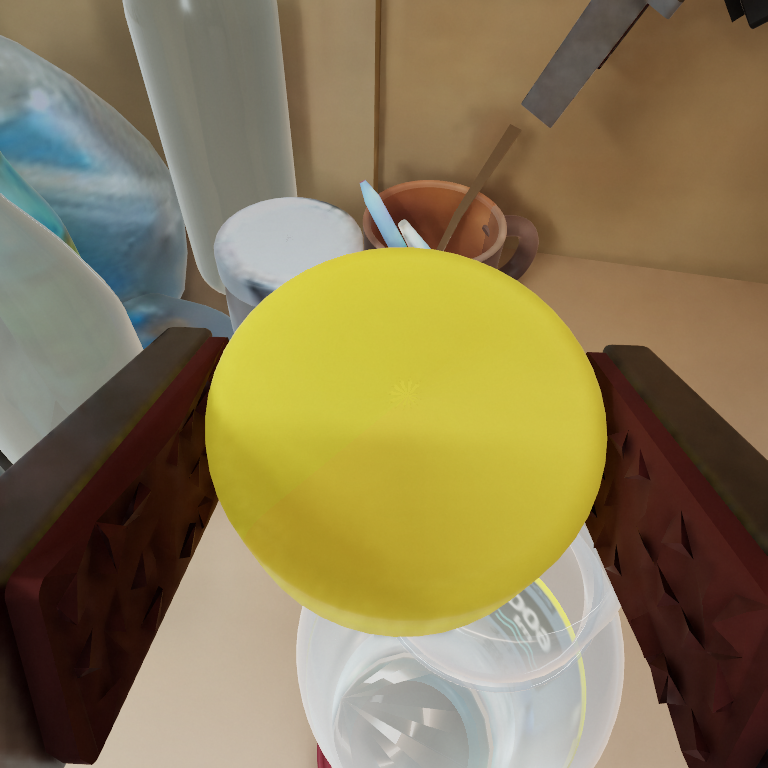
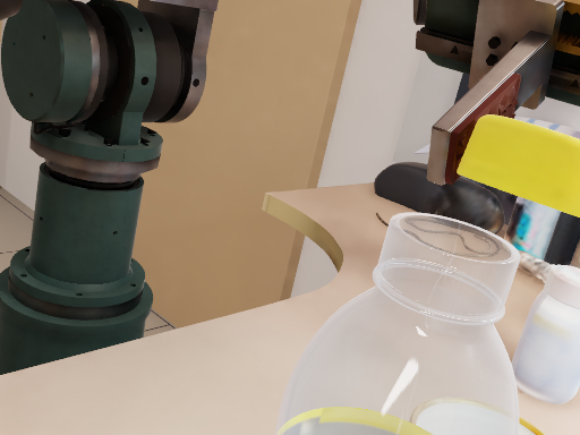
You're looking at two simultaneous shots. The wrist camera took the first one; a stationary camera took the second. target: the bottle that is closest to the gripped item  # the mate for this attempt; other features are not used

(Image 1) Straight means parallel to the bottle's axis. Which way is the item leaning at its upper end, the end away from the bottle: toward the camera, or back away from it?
Toward the camera
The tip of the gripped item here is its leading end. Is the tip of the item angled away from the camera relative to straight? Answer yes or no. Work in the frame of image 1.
yes
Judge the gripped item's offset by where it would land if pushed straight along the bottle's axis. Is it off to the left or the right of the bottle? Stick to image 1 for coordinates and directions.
left
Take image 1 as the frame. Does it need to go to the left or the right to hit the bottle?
right
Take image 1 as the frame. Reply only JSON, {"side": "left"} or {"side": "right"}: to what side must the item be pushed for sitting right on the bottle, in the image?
{"side": "right"}
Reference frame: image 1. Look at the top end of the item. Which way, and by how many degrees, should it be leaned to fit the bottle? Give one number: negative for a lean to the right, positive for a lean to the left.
+2.8°
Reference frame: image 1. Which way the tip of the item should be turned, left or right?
It should be turned to the right.
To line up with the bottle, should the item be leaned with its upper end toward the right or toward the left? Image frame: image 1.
Its upper end should be leaned toward the left.
